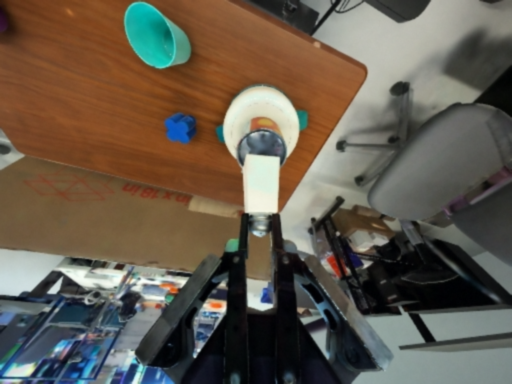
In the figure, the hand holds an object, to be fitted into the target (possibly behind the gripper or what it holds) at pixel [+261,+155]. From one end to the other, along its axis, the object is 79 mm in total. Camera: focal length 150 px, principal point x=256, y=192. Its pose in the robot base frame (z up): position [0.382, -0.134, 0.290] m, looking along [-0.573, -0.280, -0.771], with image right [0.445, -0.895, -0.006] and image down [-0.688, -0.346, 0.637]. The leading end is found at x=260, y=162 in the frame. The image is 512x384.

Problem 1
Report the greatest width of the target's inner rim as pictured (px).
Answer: 46 px
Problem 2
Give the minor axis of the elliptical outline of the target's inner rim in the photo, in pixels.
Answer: 42 px
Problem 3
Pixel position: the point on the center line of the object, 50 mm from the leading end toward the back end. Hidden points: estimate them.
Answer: x=260, y=206
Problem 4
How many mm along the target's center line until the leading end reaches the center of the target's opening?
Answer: Hard to tell at this size: about 13 to 33 mm. A closer look would settle it.
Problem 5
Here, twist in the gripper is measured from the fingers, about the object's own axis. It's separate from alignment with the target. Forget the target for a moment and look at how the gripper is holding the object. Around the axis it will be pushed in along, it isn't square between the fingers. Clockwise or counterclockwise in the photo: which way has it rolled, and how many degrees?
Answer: clockwise, 10 degrees
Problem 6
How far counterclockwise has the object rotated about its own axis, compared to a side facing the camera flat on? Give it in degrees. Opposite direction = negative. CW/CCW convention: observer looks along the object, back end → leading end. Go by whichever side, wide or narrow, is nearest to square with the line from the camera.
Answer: -12
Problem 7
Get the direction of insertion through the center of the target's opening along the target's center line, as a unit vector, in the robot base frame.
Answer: [0.00, 0.00, -1.00]
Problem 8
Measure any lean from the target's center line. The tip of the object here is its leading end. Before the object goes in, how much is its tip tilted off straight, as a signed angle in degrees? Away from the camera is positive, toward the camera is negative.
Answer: -35°
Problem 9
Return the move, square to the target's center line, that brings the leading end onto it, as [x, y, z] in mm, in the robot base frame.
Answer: [-1.5, -3.2, 0.0]
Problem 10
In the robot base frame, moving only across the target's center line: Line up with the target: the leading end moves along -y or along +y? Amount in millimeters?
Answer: -y, 3.2 mm
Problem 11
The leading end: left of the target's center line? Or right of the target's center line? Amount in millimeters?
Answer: Left, 2.0 mm
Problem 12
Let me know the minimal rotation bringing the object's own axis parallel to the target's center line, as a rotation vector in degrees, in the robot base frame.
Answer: [-16, 31, 0]
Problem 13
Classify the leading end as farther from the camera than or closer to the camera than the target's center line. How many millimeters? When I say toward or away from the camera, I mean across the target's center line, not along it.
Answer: Closer, 2.9 mm
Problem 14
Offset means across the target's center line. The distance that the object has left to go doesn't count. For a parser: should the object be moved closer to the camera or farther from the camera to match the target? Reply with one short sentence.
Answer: It should be moved farther from the camera.
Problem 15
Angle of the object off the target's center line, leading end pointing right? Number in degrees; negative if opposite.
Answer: +2
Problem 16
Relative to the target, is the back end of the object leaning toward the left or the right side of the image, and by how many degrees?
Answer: Toward the left side, 2 degrees
